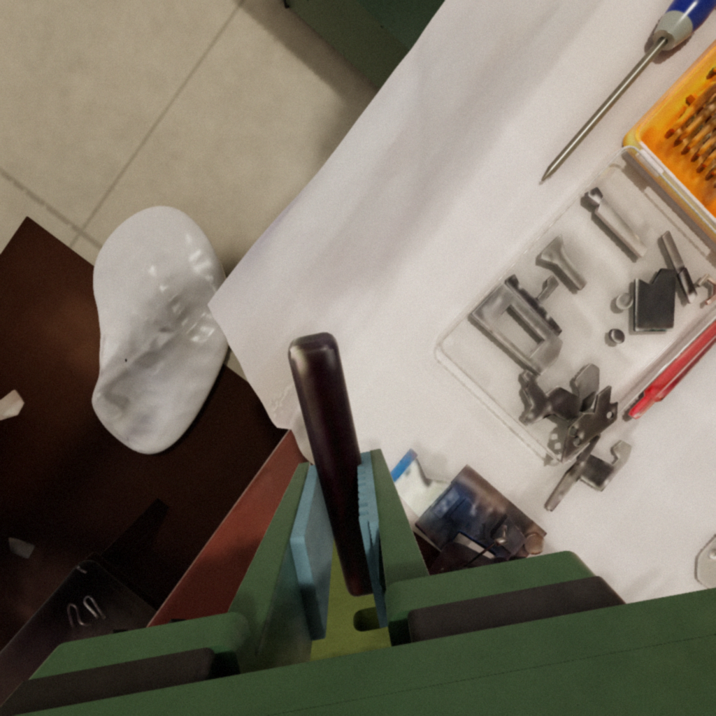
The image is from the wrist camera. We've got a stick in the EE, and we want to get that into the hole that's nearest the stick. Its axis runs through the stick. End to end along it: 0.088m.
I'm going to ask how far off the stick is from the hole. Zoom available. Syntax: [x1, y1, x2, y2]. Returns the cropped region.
[250, 376, 590, 716]
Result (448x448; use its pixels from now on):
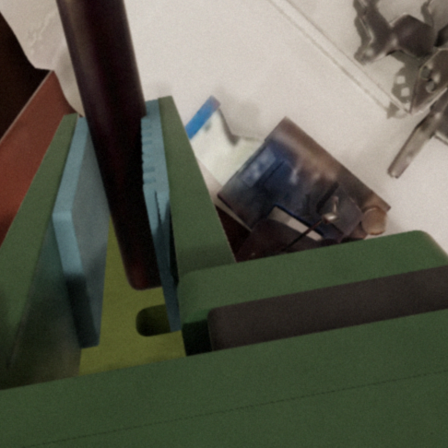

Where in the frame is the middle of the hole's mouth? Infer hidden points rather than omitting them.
(161, 318)

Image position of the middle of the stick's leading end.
(154, 277)

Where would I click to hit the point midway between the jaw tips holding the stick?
(127, 156)

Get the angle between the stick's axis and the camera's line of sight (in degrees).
41.6°

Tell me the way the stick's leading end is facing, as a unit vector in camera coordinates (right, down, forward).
[0.17, 0.91, 0.38]

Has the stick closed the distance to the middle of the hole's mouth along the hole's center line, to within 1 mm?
no

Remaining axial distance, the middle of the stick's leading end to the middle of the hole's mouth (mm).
17.5 mm

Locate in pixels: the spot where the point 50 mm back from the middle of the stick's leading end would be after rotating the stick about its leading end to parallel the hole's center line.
(114, 84)

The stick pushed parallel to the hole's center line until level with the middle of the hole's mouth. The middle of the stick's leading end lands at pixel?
(167, 341)

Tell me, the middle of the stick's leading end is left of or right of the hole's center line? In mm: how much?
right, 0.1 mm

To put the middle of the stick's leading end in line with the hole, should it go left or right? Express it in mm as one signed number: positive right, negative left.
-0.1

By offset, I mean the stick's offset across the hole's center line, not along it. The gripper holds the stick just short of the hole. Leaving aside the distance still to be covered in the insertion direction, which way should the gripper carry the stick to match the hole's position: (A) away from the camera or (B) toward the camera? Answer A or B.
A

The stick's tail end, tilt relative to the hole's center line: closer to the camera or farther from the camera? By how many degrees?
closer, 15.7°

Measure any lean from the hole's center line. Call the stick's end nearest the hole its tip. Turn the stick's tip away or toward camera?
toward
